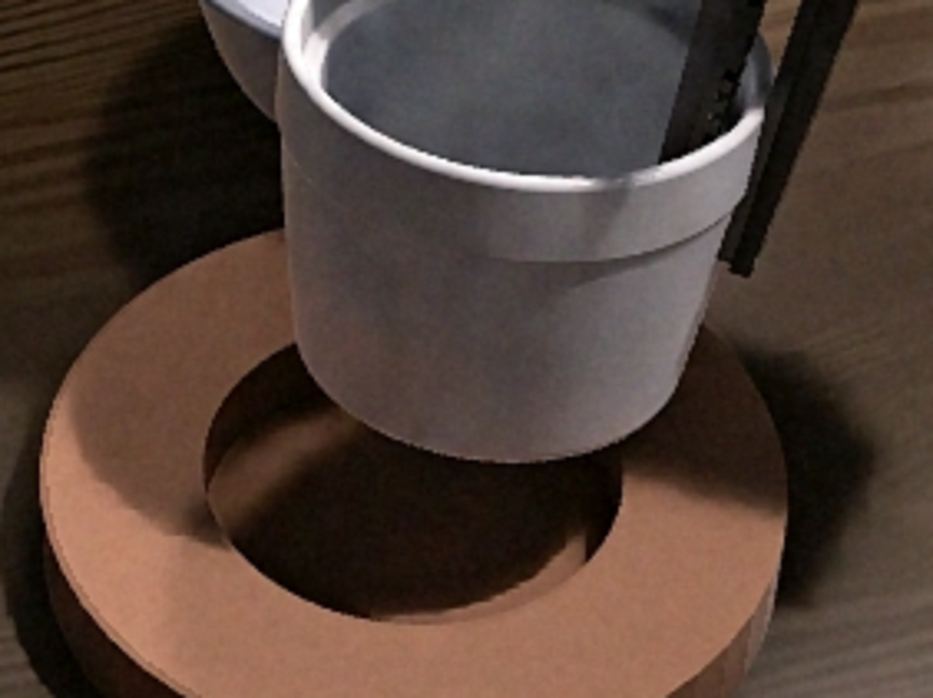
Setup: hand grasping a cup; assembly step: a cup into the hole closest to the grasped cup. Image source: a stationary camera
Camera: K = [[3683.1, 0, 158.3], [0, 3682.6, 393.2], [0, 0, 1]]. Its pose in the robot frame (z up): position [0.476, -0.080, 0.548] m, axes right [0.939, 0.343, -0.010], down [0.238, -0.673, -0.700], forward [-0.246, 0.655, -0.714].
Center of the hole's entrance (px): (412, 465)
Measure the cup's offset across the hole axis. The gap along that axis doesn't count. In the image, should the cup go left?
Yes
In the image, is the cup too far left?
No
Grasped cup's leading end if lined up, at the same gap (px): (416, 397)
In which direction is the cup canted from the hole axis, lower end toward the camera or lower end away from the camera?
Toward
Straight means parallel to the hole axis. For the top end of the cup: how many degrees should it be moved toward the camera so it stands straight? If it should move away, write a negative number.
+8°
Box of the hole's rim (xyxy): [204, 319, 623, 623]
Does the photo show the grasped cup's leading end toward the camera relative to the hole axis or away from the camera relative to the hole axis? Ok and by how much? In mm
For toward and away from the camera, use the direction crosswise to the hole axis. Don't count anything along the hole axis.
Away, 14 mm
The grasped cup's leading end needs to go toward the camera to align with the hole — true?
Yes
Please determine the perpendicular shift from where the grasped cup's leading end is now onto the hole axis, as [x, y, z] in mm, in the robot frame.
[-8.2, -16.6, 0.0]
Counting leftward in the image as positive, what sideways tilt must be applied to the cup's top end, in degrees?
3°
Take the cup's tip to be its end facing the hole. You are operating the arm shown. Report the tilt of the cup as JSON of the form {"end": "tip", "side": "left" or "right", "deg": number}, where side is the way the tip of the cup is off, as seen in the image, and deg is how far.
{"end": "tip", "side": "left", "deg": 3}
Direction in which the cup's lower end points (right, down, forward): [-0.05, 0.79, 0.62]
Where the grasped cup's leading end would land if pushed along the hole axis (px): (481, 415)
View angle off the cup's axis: 53°
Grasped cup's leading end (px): (486, 347)
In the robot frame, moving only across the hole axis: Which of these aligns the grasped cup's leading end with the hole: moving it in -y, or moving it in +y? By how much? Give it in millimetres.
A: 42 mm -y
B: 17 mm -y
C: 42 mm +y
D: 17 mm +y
B
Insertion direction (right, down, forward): [0.01, 0.70, 0.71]
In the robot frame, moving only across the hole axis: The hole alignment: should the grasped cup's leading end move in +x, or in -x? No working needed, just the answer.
-x
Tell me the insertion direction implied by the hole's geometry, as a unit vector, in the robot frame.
[0.00, 0.00, -1.00]
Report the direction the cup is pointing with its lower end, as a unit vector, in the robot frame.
[-0.01, -0.14, -0.99]
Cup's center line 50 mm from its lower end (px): (517, 120)
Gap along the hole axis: 18 mm
